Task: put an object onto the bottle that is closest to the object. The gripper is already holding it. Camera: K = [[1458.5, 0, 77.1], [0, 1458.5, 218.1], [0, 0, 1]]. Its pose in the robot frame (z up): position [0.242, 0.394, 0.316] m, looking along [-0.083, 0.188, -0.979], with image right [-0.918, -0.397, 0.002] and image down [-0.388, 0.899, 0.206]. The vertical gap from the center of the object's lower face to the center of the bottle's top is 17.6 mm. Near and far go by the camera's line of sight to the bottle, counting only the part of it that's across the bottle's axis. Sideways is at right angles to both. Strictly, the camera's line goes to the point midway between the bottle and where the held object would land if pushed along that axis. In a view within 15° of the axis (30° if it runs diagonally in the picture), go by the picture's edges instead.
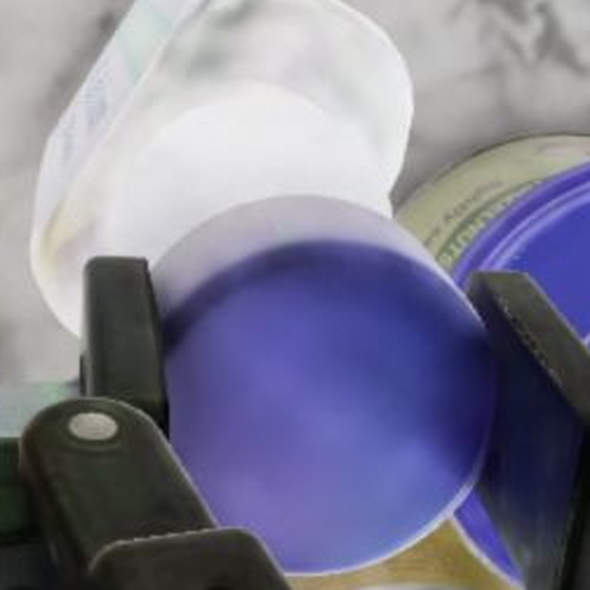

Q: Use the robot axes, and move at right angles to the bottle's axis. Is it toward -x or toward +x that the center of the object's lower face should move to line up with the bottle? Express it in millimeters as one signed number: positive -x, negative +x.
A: -6

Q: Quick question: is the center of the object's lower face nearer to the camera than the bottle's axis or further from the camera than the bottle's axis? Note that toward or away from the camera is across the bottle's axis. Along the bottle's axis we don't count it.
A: further

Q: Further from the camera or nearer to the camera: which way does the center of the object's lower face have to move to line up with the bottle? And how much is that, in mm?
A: 10 mm nearer

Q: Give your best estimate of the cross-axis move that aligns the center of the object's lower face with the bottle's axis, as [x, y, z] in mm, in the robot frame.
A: [6.4, -8.2, 0.0]

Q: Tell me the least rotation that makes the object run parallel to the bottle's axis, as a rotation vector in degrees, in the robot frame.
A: [5, 5, 0]

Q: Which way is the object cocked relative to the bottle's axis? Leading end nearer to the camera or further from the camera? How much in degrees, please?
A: 7° nearer

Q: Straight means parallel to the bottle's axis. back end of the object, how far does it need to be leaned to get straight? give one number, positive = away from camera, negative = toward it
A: -7°

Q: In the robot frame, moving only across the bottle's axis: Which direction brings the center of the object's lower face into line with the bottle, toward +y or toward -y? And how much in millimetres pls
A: 8 mm -y

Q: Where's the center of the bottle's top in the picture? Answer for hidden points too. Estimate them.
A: [250, 236]

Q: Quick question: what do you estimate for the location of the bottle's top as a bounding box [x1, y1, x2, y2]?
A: [109, 95, 393, 373]

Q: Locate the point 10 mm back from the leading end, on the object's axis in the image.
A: [305, 389]

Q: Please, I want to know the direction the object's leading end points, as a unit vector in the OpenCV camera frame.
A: [-0.05, -0.31, 0.95]

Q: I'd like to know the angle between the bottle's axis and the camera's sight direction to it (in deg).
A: 14

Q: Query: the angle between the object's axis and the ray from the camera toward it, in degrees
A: 26

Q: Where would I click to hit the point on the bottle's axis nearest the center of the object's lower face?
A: [268, 270]

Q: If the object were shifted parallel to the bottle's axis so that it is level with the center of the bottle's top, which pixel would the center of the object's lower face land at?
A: [269, 312]
